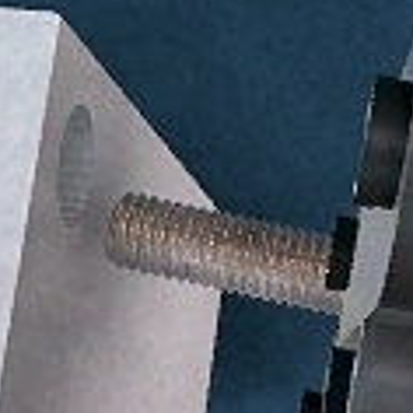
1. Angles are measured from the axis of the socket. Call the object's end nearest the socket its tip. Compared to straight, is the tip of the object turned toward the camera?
Yes
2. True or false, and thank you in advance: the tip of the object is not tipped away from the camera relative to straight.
True
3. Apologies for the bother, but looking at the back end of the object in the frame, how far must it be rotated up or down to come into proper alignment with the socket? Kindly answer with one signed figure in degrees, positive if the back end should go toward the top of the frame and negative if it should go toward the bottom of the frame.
+7.1°
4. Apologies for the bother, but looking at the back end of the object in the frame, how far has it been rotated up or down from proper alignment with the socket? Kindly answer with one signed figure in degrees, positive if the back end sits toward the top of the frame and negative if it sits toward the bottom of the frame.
-7.1°
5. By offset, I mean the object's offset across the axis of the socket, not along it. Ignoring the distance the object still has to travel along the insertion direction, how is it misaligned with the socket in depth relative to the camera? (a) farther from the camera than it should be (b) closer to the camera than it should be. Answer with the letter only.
a
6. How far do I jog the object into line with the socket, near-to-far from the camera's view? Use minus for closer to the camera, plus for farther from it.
-5.2 mm
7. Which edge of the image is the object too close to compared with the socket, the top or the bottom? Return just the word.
bottom
